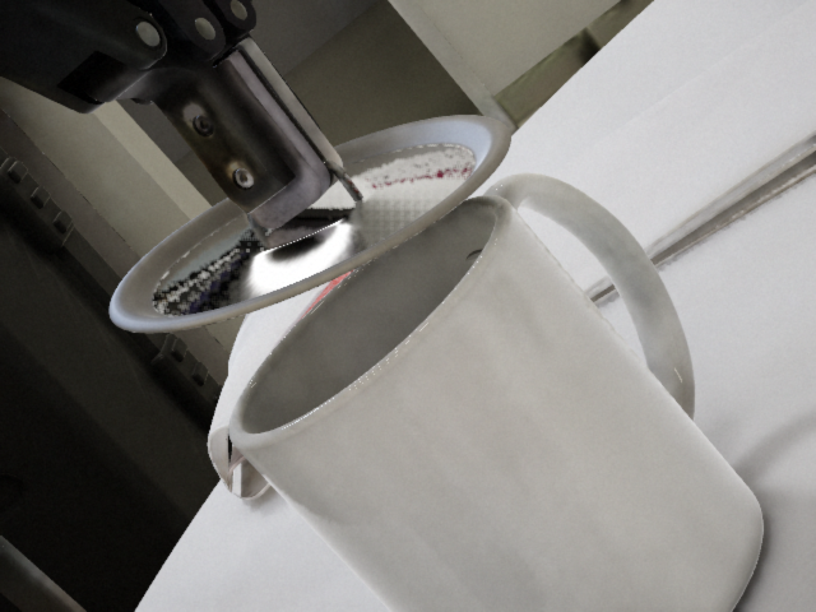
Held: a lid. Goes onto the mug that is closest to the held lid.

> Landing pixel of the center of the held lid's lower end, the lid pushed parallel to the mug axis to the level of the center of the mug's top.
(367, 290)
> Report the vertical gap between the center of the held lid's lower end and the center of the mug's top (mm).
19 mm
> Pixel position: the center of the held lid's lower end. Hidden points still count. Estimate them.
(313, 228)
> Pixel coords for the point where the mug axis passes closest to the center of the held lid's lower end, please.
(306, 249)
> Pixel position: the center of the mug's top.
(363, 313)
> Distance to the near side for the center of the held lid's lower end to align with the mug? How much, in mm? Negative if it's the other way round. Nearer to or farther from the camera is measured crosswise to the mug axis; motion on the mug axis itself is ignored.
13
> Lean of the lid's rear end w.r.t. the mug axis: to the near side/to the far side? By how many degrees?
near side, 5°
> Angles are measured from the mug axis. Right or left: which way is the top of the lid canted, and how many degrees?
Right, 15 degrees
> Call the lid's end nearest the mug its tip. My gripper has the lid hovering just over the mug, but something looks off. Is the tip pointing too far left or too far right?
Too far left.
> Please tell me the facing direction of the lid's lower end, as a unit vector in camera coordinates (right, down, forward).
[0.40, 0.86, 0.33]
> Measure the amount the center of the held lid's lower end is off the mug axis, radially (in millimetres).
13 mm
